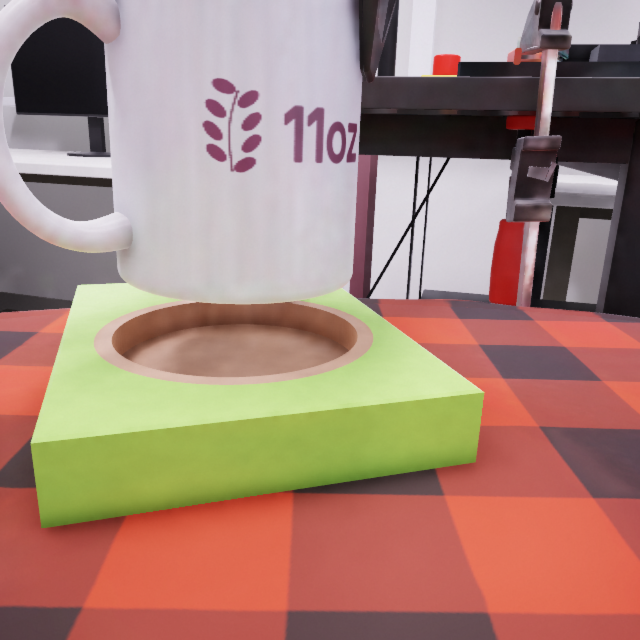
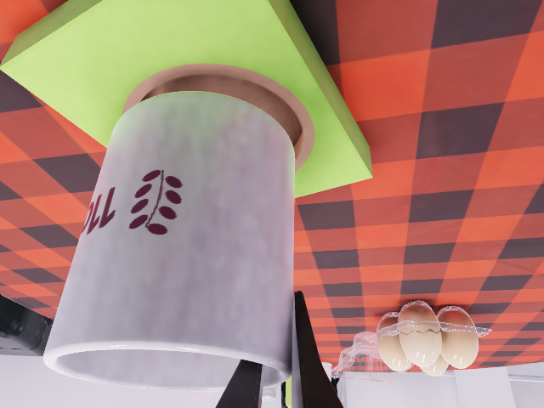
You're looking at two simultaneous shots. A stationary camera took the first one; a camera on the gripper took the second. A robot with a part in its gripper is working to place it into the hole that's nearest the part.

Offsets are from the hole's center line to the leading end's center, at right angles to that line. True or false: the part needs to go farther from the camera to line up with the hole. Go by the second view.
True
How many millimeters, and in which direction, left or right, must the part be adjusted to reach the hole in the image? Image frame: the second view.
5.5 mm, right
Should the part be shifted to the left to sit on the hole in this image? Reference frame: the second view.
No
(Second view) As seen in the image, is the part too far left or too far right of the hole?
Too far left
